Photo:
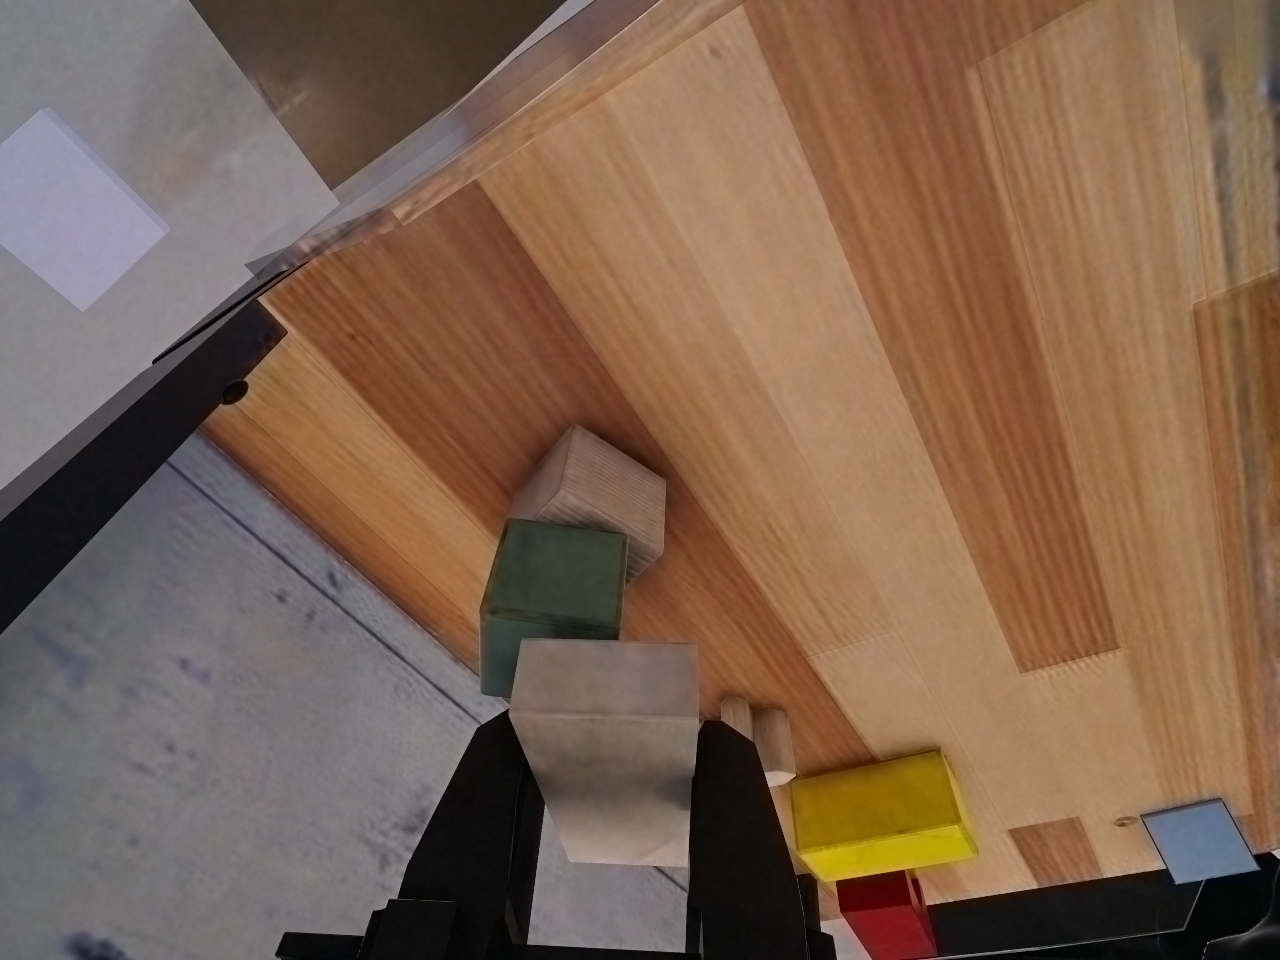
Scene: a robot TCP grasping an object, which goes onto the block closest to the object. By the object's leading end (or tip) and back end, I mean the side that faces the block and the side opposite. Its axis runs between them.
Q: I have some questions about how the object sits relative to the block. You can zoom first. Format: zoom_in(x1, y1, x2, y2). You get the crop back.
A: zoom_in(350, 440, 850, 940)
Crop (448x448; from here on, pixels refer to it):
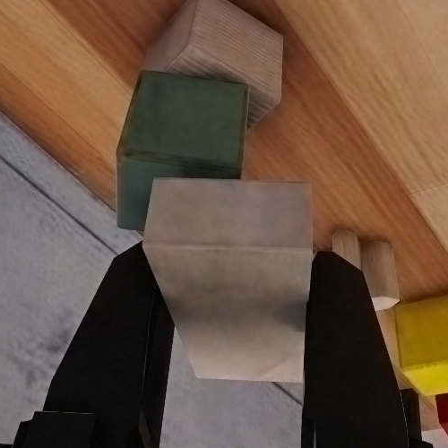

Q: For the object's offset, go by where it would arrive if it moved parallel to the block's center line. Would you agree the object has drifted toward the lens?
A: No

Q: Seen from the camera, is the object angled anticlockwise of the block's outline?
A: Yes

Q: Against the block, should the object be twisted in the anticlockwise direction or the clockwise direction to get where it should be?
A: clockwise

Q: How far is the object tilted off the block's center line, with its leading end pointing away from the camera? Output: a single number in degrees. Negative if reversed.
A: -10

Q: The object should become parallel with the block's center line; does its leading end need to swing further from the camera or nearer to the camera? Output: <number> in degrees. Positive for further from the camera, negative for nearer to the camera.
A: 10

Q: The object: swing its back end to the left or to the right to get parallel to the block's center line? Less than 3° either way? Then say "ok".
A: ok

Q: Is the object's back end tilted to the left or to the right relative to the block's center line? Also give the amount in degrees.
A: 1° right
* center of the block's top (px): (175, 202)
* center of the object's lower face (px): (244, 269)
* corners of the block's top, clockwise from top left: (112, 152), (244, 169), (230, 245), (114, 231)
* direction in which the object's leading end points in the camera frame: [0.05, -0.75, 0.66]
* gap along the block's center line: 8.5 mm
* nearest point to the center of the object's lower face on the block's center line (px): (169, 233)
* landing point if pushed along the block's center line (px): (246, 238)
